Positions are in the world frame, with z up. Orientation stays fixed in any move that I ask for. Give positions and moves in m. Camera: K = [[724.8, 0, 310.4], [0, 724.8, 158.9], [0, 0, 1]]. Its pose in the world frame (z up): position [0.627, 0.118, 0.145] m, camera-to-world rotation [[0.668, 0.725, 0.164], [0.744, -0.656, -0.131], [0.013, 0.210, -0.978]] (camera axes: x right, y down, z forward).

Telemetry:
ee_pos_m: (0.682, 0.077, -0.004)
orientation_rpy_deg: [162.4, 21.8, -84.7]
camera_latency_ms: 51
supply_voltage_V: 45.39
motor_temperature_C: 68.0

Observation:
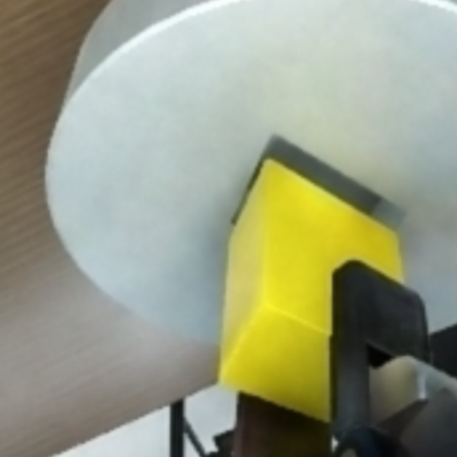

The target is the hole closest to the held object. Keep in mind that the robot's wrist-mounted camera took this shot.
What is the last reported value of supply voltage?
45.39 V
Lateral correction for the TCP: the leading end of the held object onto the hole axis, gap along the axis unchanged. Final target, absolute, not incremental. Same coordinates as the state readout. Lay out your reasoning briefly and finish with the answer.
Now at (0.682, 0.077, -0.004)
Move by (-0.002, 0.003, 0.002)
x: 0.682 - 0.002 = 0.680
y: 0.077 + 0.003 = 0.080
z: -0.004 + 0.002 = -0.002
Final answer: (0.680, 0.080, -0.002)
